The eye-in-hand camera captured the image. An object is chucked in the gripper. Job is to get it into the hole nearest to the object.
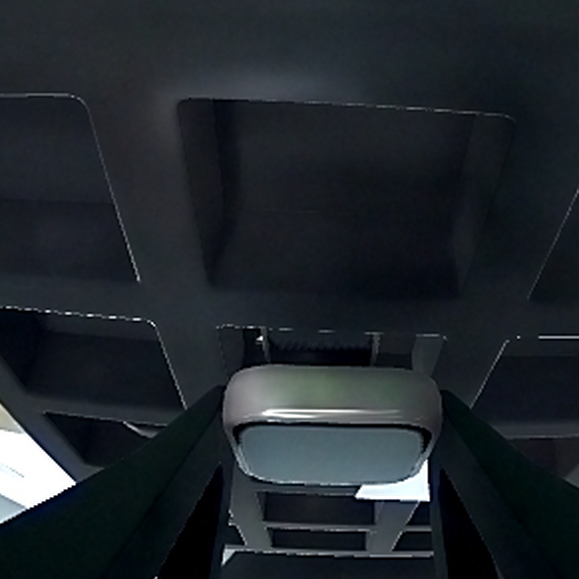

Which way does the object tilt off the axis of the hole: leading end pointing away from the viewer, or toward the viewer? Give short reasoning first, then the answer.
If it were straight, the object would be seen about 66° from end-on
It's seen about 69° from end-on
Its rear end leans 69 - 66 = 3° away from the viewer, so its leading end points toward the viewer
So: Toward
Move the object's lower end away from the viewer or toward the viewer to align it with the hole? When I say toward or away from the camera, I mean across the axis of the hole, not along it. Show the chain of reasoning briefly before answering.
Leading end at (332, 402), hole at (340, 219)
Gap along the axis ≈ 33.4 mm
Pushed straight in, it lands at (336, 263)
Its miss has a component of 44.2 px away from the viewer
Scale that way ≈ 3.0 px/mm
Offset = 44.2 / 3.0 = 14.7 mm
So: Toward
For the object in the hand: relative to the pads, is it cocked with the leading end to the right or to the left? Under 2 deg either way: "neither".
neither
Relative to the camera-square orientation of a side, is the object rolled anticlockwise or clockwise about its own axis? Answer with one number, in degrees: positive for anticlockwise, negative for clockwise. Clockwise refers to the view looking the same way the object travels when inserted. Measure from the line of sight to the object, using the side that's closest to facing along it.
0
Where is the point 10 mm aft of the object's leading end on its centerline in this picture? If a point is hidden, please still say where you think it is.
(331, 452)
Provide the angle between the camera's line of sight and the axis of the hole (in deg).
49 deg
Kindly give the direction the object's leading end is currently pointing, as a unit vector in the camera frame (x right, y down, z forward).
[0.02, -0.79, 0.61]
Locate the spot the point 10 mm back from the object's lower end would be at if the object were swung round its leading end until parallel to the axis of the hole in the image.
(330, 451)
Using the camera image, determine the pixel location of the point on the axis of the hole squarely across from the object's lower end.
(335, 367)
